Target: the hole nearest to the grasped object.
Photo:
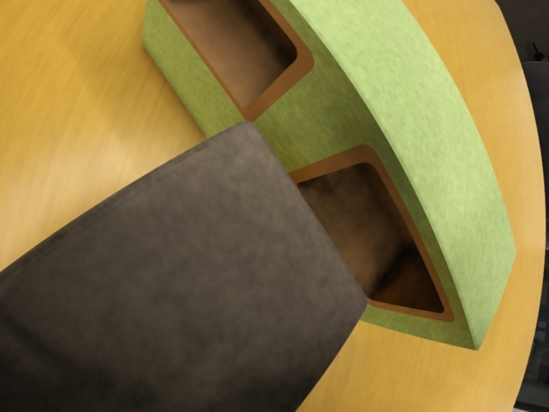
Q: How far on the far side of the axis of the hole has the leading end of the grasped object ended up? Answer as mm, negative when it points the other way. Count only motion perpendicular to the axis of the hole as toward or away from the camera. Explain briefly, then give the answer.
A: Leading end at (275, 229), hole at (371, 248)
Gap along the axis ≈ 18.5 mm
Pushed straight in, it lands at (323, 187)
Its miss has a component of 11.0 px toward the camera
Scale that way ≈ 1.98 px/mm
Offset = 11.0 / 1.98 = 5.6 mm
Final answer: -5.6

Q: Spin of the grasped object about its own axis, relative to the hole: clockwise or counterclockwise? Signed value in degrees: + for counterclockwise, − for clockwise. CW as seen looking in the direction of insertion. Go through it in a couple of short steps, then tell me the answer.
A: Across its leading end, its midline runs from (218, 145) to (325, 301)
Matched to the hole, that would run from (218, 144) to (325, 301)
So it's rolled about 0°
Final answer: 0

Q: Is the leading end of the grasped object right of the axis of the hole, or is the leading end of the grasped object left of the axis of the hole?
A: left

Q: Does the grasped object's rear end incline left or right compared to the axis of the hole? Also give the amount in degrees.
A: right, 5 degrees

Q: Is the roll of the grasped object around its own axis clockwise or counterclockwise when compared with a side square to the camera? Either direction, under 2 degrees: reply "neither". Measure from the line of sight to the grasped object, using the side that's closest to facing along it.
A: clockwise

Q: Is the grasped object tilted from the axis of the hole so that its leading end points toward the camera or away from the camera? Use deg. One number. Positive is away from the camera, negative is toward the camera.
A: 12
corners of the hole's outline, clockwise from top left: (294, 184), (371, 159), (446, 314), (368, 299)
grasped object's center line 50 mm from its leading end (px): (110, 380)
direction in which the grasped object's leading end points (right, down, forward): [0.63, -0.51, 0.59]
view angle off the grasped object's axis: 56 degrees
